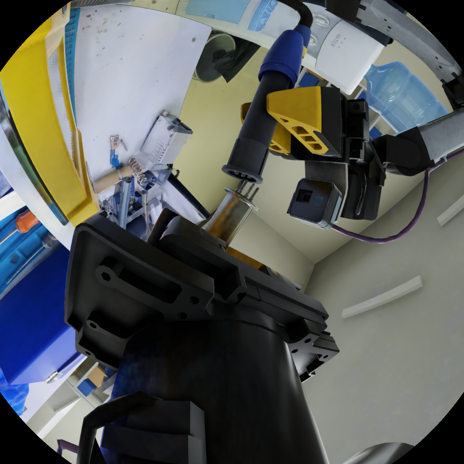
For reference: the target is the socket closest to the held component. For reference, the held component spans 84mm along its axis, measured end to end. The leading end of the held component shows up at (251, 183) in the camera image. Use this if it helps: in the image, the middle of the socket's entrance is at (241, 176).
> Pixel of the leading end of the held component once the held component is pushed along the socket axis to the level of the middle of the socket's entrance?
(252, 181)
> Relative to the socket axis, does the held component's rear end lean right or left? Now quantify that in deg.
Left, 14°
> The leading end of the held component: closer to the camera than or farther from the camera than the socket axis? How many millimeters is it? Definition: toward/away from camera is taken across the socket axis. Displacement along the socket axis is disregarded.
Unclear from this view: probably between 8.0 mm closer and 7.0 mm farther. A closer look or another angle would help.
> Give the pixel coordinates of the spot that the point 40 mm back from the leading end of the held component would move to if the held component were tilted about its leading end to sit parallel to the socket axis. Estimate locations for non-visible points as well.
(233, 236)
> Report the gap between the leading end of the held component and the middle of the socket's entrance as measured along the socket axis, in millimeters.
2.0 mm
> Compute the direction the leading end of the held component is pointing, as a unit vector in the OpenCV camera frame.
[0.55, -0.83, -0.08]
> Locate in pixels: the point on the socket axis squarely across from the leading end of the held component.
(240, 179)
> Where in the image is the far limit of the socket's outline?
(241, 179)
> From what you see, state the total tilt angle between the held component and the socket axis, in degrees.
14°
